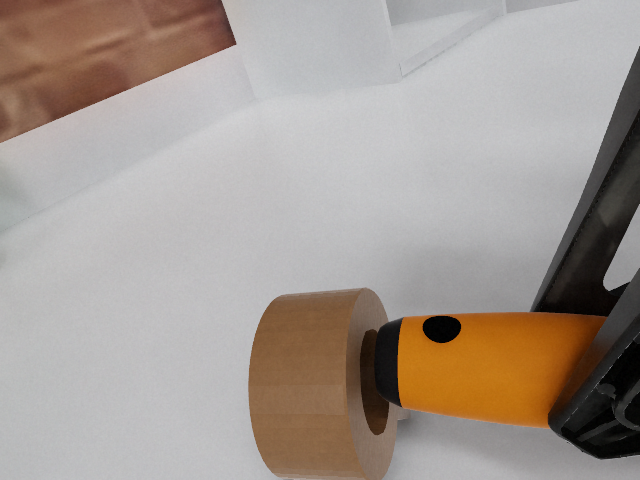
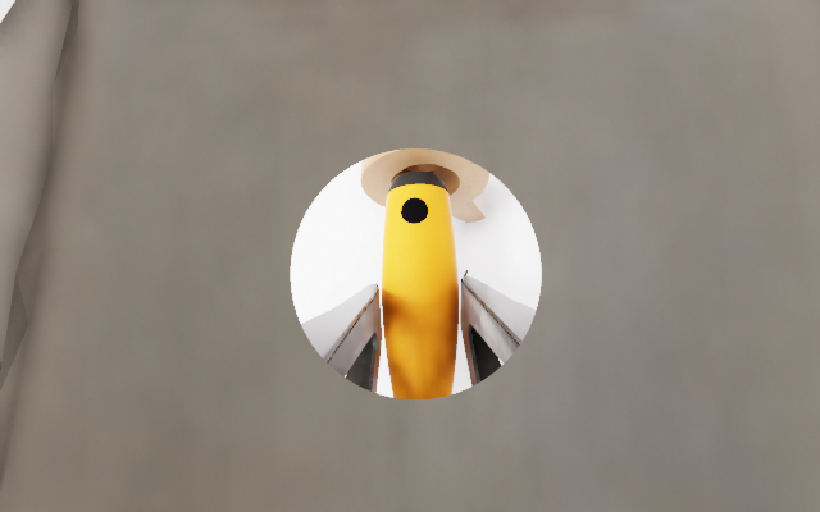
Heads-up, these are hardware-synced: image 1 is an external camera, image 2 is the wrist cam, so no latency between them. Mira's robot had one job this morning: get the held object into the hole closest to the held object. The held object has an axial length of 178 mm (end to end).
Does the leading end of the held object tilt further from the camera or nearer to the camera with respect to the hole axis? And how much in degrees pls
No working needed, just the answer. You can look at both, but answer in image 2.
6 degrees nearer
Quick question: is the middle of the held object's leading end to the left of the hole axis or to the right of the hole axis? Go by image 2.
left
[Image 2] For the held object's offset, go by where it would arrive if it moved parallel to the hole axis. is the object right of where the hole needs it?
no
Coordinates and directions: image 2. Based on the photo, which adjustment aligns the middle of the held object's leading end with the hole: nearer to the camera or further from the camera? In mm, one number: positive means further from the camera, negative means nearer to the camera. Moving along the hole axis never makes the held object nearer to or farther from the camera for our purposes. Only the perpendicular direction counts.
10.0
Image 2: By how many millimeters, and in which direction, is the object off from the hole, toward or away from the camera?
10.0 mm toward the camera
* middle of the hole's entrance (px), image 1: (375, 380)
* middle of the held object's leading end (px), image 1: (380, 360)
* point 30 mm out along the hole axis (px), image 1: (491, 378)
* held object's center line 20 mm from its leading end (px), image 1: (461, 364)
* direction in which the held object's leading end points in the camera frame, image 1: [-0.95, 0.02, 0.31]
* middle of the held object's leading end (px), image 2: (417, 181)
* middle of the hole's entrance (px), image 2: (424, 185)
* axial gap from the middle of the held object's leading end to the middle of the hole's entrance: 4.0 mm
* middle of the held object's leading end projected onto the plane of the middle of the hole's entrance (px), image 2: (417, 171)
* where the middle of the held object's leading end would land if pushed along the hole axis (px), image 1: (365, 360)
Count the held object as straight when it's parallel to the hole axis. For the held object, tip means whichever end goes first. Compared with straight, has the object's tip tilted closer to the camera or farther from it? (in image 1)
Closer to the camera.
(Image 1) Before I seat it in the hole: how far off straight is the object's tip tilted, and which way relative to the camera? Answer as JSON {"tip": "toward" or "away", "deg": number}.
{"tip": "toward", "deg": 4}
